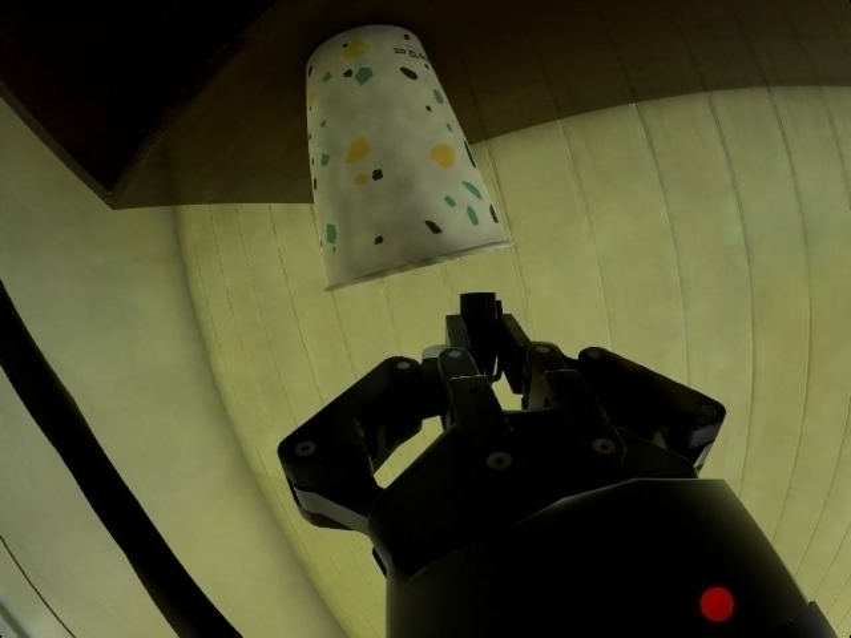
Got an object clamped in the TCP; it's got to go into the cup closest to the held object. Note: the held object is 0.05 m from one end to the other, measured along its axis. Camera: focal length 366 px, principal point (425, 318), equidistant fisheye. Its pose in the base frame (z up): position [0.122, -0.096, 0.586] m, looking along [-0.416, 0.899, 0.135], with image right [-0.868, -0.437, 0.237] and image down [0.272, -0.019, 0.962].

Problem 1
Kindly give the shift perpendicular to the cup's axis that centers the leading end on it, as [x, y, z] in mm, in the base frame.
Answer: [23.6, 7.7, 0.0]
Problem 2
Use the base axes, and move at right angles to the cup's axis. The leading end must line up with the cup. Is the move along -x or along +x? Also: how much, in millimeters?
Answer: +x, 23.6 mm
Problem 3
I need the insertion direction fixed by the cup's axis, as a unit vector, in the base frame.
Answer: [0.00, 0.00, -1.00]
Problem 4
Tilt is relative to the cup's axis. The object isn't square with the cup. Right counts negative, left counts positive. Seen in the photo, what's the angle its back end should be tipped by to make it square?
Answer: -11°
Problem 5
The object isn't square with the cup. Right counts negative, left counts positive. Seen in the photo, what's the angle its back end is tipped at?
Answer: 11°
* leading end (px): (477, 293)
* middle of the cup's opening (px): (417, 267)
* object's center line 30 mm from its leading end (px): (479, 356)
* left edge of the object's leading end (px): (459, 293)
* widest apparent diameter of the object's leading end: 36 px
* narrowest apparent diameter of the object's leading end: 1 px
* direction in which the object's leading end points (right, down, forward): [-0.04, -0.99, -0.10]
